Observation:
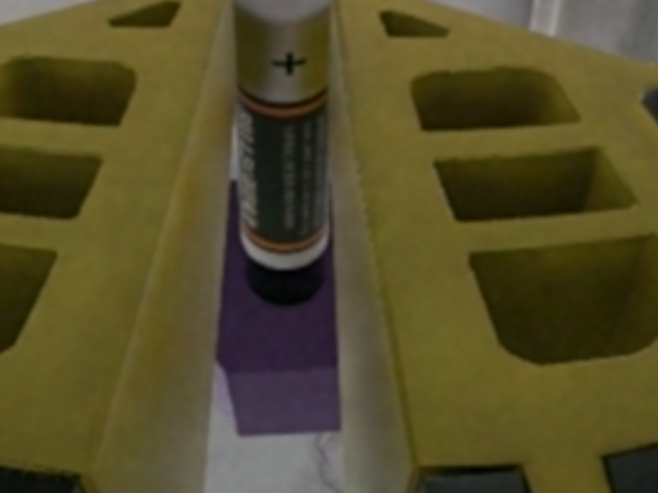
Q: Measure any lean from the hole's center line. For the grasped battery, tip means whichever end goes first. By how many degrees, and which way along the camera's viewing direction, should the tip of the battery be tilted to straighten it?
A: 11° away from the camera

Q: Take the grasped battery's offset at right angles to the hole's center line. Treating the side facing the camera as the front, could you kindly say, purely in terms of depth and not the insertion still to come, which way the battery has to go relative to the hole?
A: Toward the back
